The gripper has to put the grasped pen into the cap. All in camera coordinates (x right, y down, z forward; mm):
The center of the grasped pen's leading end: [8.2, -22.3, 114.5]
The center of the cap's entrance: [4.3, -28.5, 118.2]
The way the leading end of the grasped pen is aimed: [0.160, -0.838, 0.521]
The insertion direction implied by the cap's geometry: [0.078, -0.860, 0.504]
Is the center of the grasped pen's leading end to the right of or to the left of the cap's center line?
Right

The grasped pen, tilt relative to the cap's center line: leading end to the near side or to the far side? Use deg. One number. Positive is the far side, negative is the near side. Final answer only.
1.5

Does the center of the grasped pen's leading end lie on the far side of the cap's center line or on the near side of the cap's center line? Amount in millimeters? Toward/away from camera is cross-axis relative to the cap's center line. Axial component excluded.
0.0 mm

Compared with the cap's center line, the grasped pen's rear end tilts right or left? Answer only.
Left
